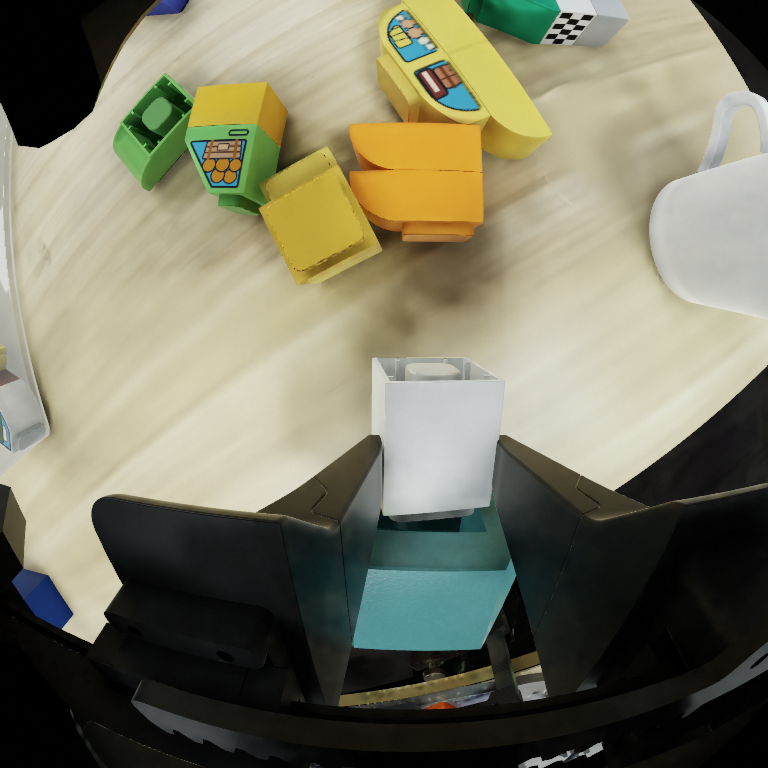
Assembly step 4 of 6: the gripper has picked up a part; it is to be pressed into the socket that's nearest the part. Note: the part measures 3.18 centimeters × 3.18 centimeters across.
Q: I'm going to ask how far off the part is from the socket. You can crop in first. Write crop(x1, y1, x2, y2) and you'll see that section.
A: crop(290, 280, 570, 560)
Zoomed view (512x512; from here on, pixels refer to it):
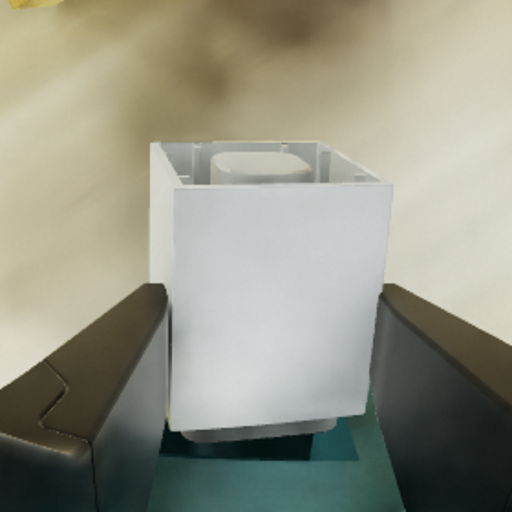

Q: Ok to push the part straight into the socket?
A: Not yet. Roll the part 9° clockwise, as seen from its rear end. Then slide it straight in.

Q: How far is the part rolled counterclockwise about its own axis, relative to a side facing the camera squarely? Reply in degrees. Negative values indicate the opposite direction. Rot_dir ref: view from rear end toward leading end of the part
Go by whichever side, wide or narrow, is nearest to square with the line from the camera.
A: +15

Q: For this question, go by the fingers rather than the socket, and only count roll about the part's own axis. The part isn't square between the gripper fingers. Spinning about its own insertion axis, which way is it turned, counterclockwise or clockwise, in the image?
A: counterclockwise

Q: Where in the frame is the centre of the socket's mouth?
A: (245, 401)

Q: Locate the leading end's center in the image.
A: (247, 398)

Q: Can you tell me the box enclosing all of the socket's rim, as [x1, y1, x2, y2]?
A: [139, 351, 359, 460]

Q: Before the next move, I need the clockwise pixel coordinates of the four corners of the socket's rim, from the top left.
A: (152, 351), (325, 357), (359, 460), (139, 455)

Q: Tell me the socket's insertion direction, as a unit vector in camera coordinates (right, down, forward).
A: [-0.04, 0.96, 0.27]

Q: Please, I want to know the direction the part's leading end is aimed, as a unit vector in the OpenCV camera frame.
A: [-0.02, 0.97, 0.26]

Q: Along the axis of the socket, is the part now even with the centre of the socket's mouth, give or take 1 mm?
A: Yes

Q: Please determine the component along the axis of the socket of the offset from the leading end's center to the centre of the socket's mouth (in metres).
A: 0.001

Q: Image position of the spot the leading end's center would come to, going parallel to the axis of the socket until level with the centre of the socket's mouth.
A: (246, 402)
